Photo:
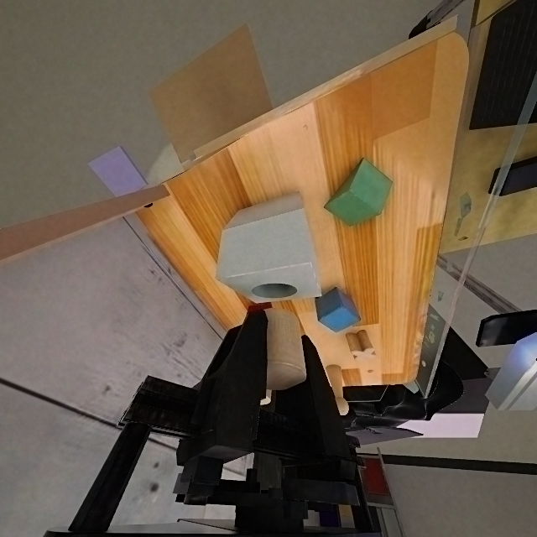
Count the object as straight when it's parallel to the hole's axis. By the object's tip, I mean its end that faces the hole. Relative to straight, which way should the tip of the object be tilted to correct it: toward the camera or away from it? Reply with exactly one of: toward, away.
toward
